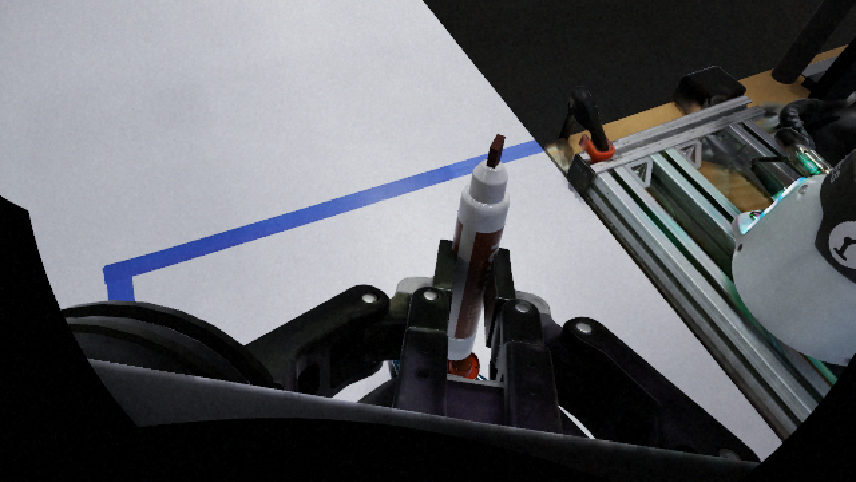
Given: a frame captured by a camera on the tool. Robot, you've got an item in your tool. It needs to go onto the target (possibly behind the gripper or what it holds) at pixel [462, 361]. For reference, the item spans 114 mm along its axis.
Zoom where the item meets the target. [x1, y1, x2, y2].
[390, 250, 530, 390]
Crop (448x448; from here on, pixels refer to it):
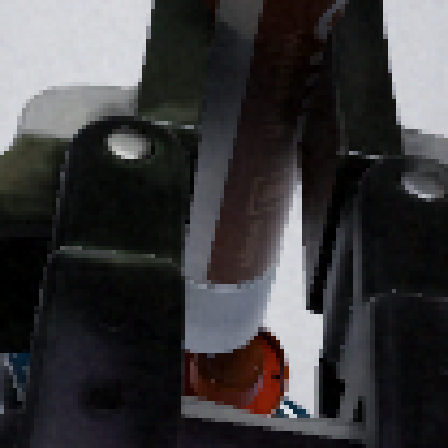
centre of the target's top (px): [230, 356]
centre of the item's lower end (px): [205, 302]
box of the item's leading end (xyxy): [145, 251, 265, 355]
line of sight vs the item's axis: 35°
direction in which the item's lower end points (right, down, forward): [-0.08, 0.72, 0.69]
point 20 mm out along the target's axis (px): [244, 302]
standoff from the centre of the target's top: 4.0 mm
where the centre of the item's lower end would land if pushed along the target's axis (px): [203, 312]
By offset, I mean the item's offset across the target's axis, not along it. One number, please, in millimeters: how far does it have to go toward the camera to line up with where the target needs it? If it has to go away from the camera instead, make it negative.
+5.7 mm
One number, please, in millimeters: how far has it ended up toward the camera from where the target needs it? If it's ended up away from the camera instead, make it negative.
-5.7 mm
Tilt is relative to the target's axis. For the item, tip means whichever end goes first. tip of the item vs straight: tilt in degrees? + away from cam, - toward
-11°
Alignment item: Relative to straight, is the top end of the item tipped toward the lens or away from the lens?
The top end is tipped 11° away from the lens.
